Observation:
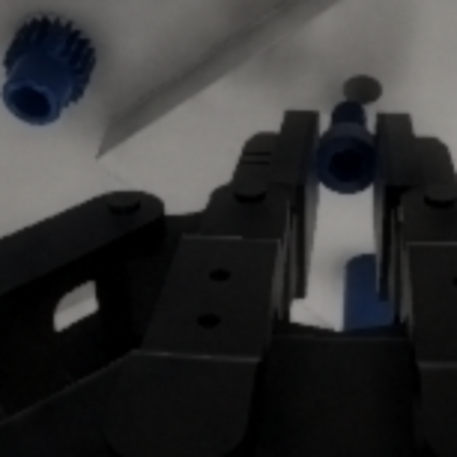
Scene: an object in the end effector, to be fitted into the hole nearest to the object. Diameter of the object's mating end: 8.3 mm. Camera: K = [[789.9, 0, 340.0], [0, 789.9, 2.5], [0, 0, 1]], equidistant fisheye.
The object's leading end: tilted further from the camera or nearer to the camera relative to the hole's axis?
further
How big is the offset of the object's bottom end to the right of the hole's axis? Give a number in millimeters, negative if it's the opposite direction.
-3
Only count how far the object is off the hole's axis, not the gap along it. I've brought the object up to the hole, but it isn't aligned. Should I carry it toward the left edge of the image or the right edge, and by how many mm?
The right edge, 3 mm
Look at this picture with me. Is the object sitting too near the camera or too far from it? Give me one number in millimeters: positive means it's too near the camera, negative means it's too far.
-5 mm
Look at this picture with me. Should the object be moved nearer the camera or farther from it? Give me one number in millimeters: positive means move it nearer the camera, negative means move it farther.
+5 mm
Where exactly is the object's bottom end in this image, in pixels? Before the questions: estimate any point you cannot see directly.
(348,116)
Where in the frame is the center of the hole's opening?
(362,90)
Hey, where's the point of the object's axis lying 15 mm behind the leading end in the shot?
(346,141)
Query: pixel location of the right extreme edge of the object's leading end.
(366,117)
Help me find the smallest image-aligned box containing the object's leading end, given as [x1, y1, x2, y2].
[330, 100, 366, 133]
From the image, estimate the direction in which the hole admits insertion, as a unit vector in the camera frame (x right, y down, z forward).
[0.05, -0.59, 0.80]
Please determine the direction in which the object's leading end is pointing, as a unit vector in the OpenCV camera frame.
[0.03, -0.21, 0.98]
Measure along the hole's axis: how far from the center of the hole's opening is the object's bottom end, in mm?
4 mm
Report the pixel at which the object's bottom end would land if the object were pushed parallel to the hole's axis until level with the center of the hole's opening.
(349,104)
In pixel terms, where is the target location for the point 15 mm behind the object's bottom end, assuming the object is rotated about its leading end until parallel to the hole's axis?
(345,165)
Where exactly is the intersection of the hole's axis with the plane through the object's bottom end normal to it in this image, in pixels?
(361,102)
